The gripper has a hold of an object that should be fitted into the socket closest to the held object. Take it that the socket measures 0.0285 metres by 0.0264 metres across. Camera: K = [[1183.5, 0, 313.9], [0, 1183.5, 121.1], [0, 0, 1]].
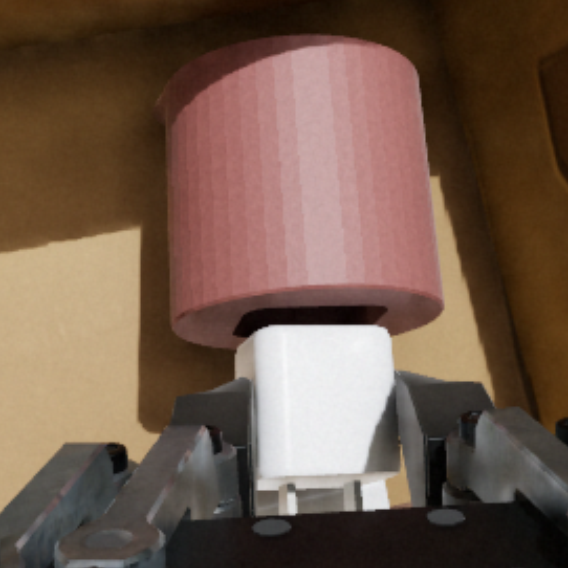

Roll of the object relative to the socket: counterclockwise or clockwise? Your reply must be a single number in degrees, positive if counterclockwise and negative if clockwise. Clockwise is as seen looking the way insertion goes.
-5

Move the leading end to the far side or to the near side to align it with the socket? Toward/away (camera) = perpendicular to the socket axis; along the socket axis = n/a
far side

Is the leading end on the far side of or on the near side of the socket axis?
near side

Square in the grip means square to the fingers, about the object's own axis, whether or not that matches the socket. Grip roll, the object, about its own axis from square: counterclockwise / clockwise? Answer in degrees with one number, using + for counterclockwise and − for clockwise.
-15

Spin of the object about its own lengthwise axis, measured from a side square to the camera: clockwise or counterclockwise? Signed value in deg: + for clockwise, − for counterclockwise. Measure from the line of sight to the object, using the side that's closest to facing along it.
17

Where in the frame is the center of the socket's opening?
(308, 322)

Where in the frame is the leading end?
(310, 335)

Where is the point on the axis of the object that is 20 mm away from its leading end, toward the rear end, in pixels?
(317, 441)

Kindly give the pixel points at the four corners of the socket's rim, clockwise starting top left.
(247, 308), (394, 304), (362, 334), (228, 338)

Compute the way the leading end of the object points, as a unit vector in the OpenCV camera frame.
[-0.06, -0.93, 0.37]

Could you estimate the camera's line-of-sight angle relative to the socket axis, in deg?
77

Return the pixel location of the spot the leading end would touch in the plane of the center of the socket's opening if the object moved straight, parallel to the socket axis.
(309, 316)

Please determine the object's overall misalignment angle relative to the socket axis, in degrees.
1
